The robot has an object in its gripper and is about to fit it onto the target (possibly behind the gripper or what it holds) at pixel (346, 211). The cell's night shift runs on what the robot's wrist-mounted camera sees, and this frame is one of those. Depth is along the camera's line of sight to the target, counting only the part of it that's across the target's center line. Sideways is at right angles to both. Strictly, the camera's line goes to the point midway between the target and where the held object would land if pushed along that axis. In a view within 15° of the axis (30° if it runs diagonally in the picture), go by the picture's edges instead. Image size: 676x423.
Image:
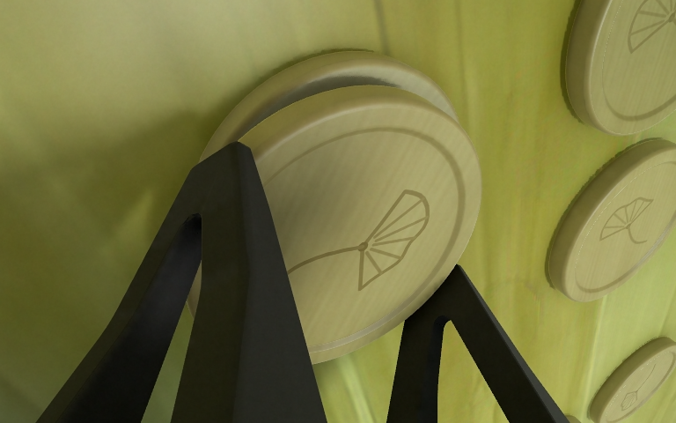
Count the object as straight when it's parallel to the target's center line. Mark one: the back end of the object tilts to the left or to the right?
left

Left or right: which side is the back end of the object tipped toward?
Left

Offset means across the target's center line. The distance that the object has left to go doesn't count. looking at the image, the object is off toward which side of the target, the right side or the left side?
the left side
